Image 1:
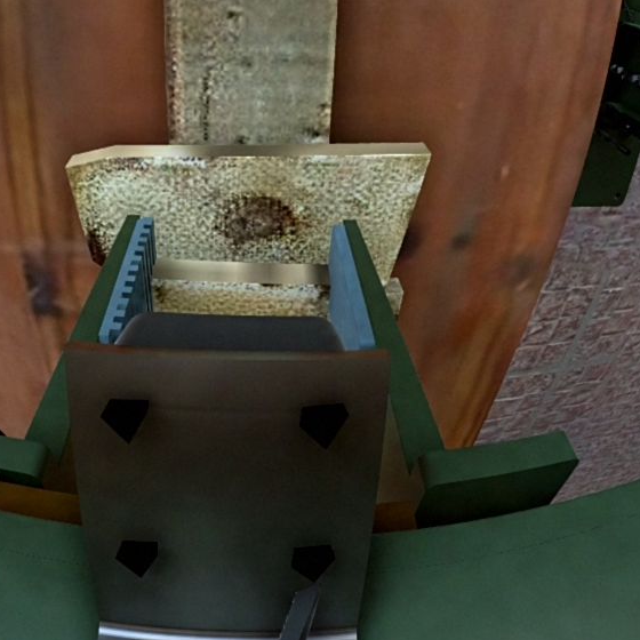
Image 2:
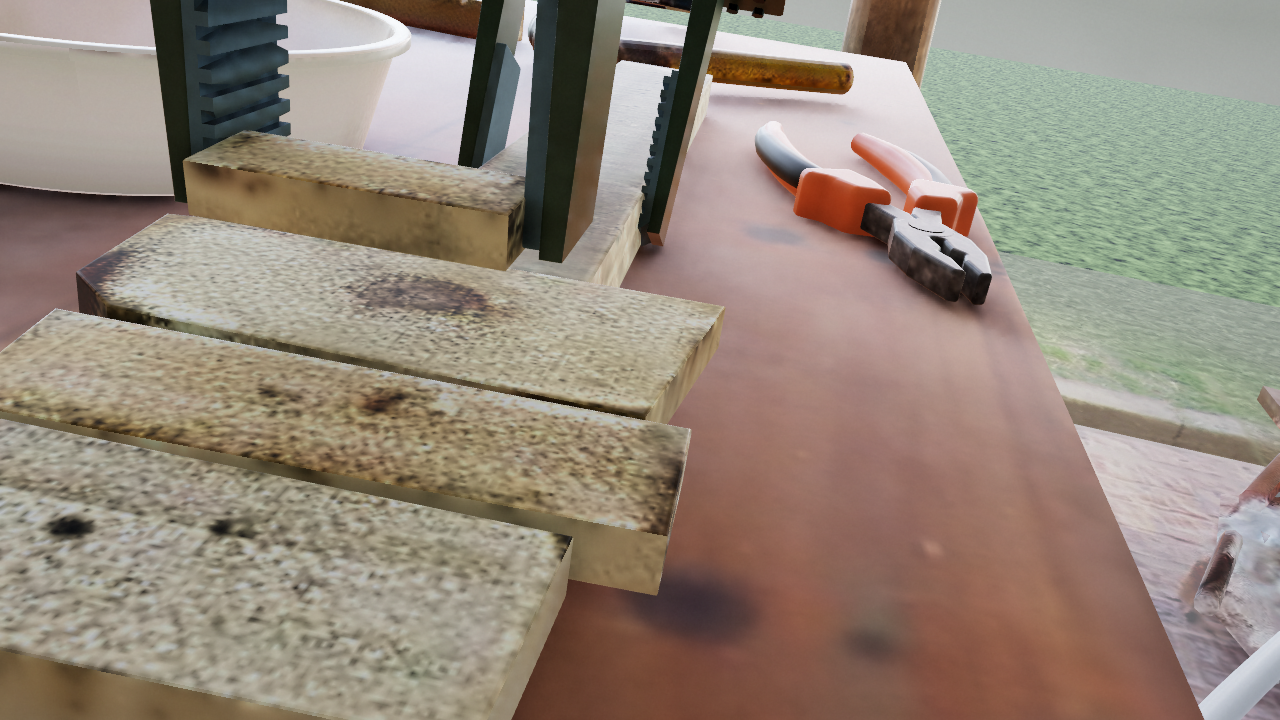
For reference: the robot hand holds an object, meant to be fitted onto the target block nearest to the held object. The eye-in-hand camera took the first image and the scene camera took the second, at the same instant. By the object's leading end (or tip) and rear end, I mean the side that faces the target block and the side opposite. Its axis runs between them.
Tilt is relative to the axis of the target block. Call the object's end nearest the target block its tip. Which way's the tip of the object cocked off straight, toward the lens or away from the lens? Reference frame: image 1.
Toward

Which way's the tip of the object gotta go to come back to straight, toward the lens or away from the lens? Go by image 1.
Away

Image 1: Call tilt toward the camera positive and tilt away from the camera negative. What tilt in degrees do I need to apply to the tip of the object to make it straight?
-5°

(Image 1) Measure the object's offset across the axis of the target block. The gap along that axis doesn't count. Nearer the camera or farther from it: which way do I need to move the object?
Nearer the camera.

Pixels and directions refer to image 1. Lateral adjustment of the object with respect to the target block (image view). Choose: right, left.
Right

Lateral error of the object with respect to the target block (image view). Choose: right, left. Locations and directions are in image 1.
Left
